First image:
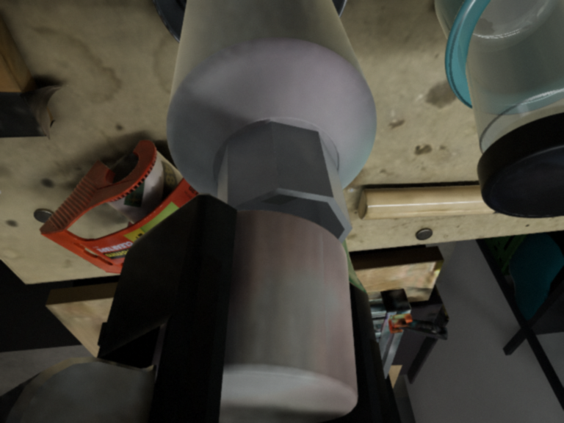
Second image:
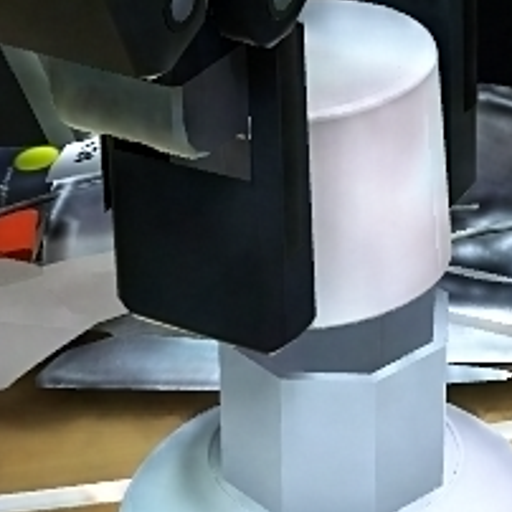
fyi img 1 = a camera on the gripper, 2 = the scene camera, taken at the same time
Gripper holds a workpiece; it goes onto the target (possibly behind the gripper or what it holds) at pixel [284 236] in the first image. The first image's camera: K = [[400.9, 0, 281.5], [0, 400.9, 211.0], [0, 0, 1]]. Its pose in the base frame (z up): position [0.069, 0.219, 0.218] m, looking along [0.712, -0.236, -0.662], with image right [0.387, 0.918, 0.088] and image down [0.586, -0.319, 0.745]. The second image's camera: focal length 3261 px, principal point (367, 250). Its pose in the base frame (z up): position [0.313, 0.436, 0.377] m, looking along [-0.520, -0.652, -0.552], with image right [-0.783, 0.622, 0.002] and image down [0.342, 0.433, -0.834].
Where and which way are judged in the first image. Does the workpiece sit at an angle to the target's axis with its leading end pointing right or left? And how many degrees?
Right, 7 degrees
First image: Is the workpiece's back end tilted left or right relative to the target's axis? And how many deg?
Left, 7 degrees
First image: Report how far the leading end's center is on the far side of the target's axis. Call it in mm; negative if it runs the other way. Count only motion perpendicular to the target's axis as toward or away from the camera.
1.5
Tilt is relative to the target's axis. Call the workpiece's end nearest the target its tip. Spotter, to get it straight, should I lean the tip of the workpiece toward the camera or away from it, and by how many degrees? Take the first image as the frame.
Away from the camera, 2°
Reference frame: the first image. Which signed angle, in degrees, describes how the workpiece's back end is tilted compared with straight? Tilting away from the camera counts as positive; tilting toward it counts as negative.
+2°
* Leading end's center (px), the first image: (262, 261)
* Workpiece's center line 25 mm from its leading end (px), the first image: (251, 401)
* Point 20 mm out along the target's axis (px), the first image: (295, 332)
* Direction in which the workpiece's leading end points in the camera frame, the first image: [0.04, -0.78, 0.63]
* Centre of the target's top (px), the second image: (334, 315)
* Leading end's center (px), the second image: (308, 262)
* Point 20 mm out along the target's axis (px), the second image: (333, 163)
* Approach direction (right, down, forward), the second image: [0.00, 0.83, 0.55]
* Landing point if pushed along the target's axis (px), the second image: (308, 294)
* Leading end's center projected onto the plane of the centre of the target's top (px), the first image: (261, 243)
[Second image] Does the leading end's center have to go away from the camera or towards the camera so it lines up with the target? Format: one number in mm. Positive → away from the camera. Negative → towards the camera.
-4.1
